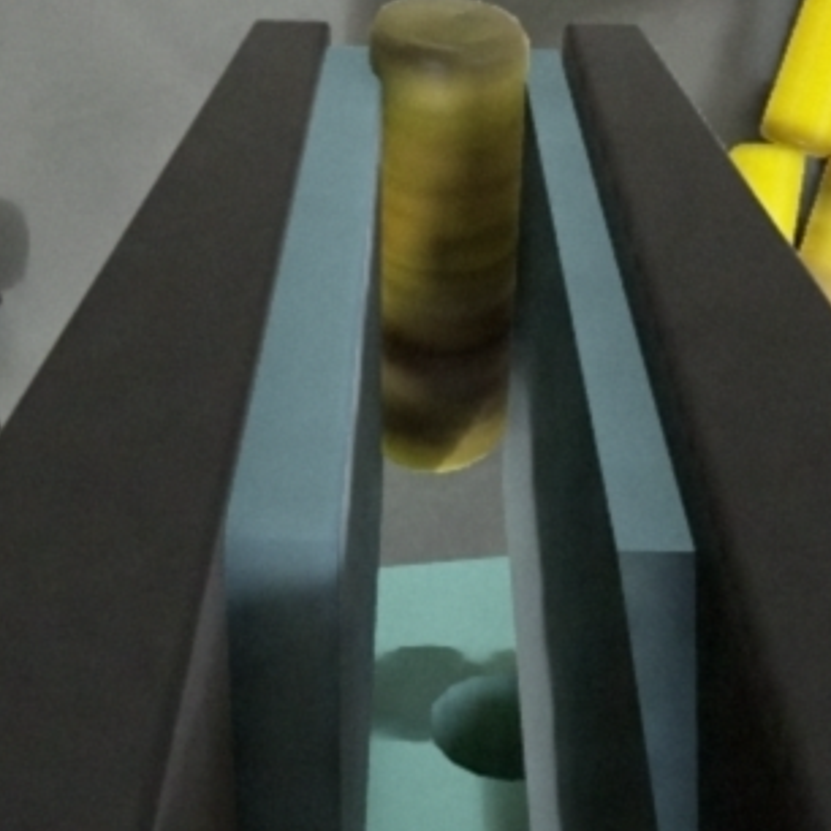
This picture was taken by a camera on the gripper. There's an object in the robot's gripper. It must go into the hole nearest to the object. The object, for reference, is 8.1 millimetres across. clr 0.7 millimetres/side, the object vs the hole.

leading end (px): (438, 440)
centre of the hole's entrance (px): (506, 724)
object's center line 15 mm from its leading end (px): (446, 225)
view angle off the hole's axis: 52.6°
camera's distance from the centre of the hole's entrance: 9.1 cm
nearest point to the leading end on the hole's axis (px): (517, 439)
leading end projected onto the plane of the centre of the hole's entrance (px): (430, 726)
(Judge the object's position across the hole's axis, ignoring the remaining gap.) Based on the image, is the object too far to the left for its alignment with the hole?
Yes
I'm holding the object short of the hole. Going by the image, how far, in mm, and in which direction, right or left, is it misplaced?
4.7 mm, left
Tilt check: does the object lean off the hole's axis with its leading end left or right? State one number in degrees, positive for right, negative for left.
-0.7
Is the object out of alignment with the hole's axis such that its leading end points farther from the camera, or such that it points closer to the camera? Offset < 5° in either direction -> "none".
farther
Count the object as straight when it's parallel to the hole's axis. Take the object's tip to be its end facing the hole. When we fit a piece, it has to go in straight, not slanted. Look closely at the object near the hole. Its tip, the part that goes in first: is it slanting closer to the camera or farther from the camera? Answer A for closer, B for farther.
B
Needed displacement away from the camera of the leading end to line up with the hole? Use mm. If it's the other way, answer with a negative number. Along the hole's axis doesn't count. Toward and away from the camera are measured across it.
+0.6
